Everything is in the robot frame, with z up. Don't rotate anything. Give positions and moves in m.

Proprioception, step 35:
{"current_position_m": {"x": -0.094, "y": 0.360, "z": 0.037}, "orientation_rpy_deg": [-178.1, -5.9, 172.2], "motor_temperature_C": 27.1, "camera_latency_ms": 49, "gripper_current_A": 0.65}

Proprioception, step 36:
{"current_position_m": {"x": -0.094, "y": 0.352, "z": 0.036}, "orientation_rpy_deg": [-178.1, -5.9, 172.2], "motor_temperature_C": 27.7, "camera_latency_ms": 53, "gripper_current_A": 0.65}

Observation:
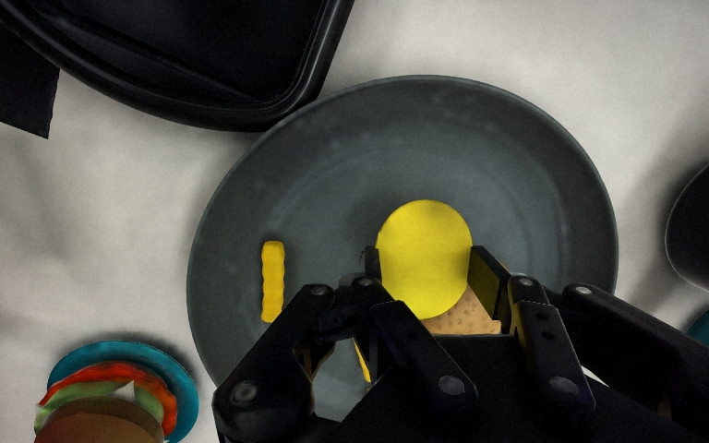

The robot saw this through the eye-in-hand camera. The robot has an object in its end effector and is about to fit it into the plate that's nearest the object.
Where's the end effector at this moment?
{"x": -0.094, "y": 0.352, "z": 0.036}
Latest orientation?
[-178.1, -5.9, 172.2]
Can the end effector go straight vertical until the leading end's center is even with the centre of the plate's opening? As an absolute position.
{"x": -0.094, "y": 0.352, "z": 0.034}
